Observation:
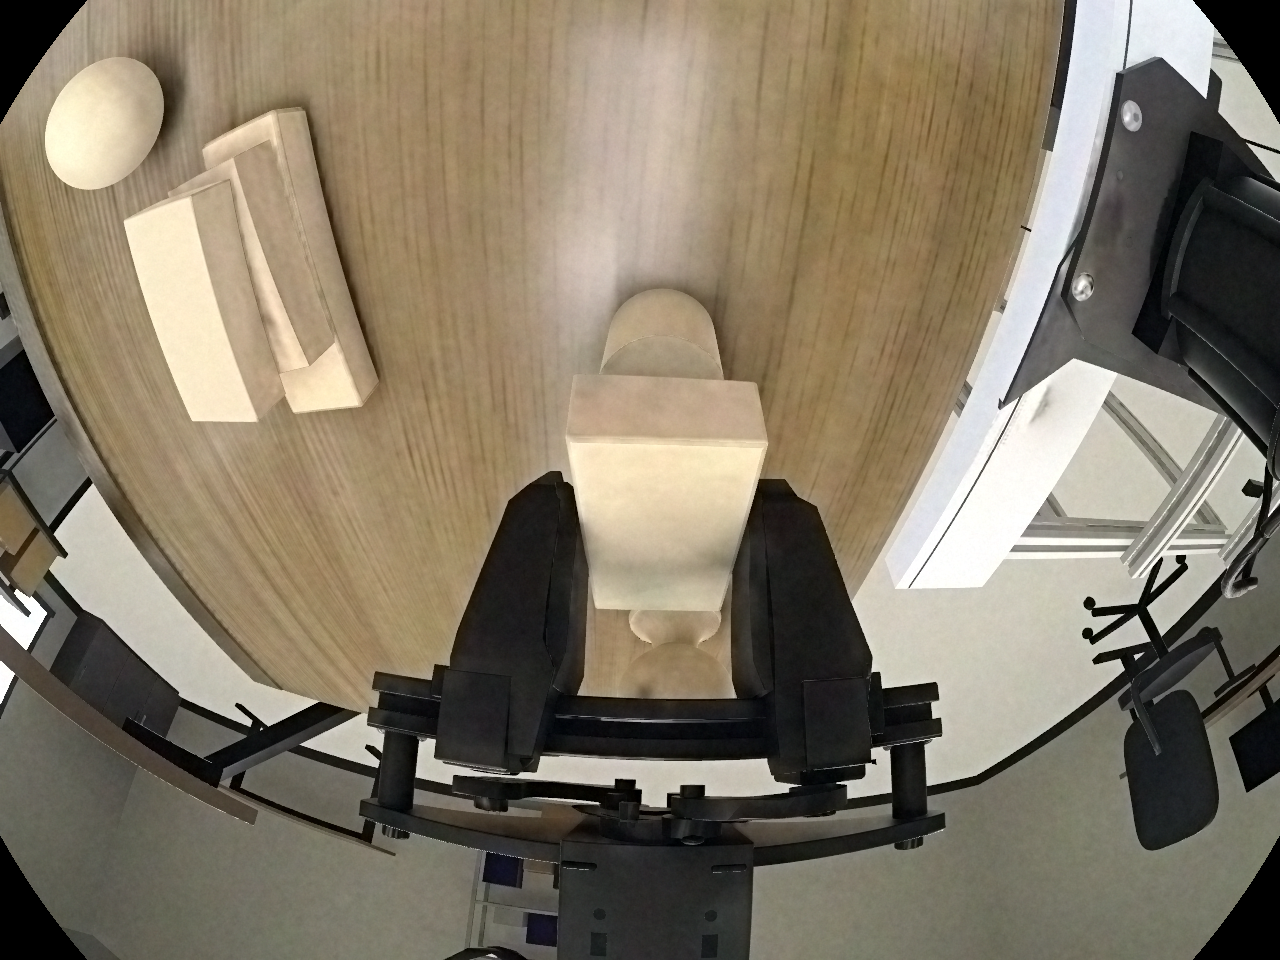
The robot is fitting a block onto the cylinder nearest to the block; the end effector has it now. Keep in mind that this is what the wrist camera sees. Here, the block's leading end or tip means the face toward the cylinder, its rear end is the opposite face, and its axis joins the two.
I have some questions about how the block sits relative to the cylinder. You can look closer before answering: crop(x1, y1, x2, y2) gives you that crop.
crop(520, 270, 900, 650)
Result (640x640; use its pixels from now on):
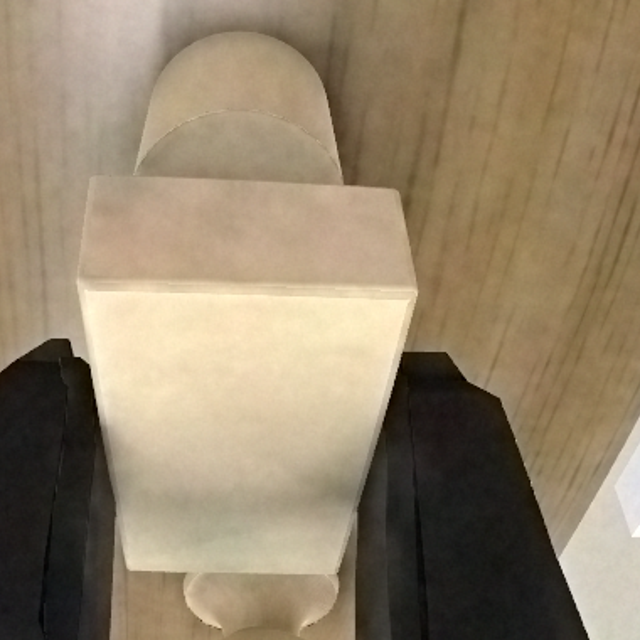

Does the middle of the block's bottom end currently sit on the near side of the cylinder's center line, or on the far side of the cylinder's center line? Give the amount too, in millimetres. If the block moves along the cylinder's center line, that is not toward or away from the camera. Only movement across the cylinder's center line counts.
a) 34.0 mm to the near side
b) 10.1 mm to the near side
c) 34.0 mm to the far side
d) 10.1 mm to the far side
d

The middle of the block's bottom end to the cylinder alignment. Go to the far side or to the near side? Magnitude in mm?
Near side, 10.1 mm

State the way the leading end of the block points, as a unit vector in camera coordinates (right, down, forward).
[0.03, -0.79, 0.62]

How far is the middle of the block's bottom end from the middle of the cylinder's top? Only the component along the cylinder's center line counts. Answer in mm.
20.1 mm

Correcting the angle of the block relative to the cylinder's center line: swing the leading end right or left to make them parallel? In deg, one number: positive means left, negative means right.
0

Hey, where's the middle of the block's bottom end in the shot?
[239, 367]

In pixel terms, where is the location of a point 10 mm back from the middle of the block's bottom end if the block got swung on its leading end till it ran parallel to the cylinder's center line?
[239, 426]

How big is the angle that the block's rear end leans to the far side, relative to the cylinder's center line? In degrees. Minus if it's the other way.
10

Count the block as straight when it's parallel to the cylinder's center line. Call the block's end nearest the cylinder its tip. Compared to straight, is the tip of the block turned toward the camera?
Yes

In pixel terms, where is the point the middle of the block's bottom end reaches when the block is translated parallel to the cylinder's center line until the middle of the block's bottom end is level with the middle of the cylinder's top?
[239, 271]

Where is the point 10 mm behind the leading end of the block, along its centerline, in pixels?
[238, 436]
